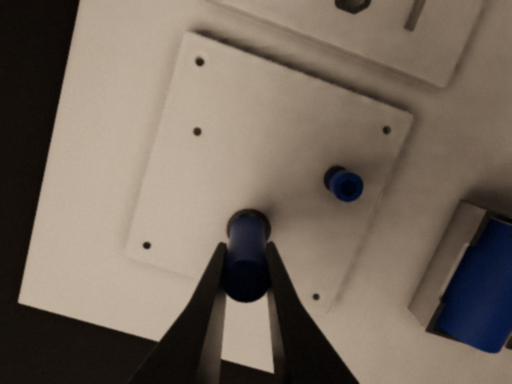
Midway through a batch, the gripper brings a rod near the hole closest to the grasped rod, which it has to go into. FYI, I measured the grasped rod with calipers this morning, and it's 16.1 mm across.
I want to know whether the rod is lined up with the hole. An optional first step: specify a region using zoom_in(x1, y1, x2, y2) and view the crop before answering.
zoom_in(190, 190, 290, 290)
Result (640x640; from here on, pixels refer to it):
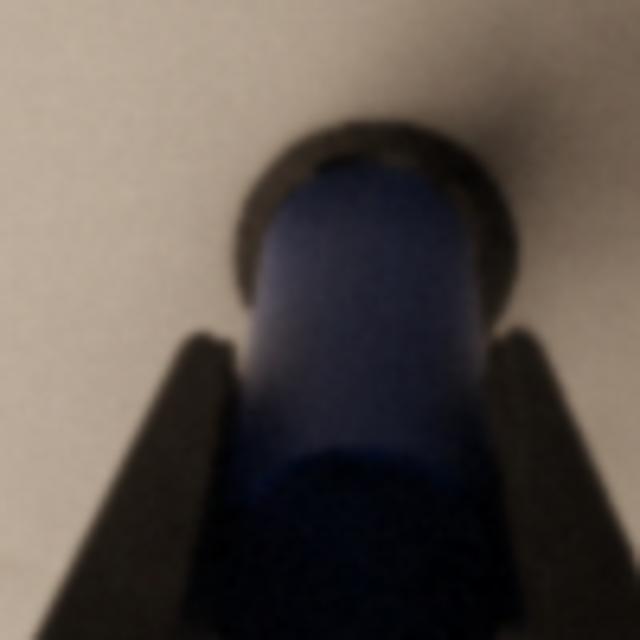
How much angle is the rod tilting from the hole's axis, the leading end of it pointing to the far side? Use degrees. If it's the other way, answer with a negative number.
-0.8
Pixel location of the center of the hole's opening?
[376, 256]
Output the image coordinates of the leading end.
[368, 261]
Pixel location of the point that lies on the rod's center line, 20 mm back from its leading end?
[364, 366]
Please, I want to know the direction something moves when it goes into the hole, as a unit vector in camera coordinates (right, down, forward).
[-0.02, -0.22, 0.98]
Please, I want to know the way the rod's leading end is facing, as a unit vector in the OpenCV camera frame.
[-0.01, -0.23, 0.97]
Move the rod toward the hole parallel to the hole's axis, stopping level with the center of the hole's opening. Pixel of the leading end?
[368, 255]
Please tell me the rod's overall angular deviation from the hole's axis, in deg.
0.9
